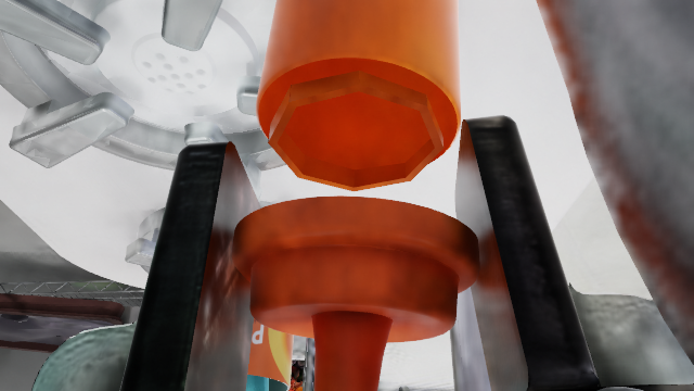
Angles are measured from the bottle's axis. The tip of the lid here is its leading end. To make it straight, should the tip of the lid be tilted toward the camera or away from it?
The tip should be tilted 5.2° away from the camera.
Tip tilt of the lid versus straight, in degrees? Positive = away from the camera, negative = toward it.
-5.2°
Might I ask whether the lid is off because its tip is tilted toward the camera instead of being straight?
Yes
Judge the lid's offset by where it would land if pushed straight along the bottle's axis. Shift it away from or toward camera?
Away
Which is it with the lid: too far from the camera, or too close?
Too close to the camera, 2.2 mm.
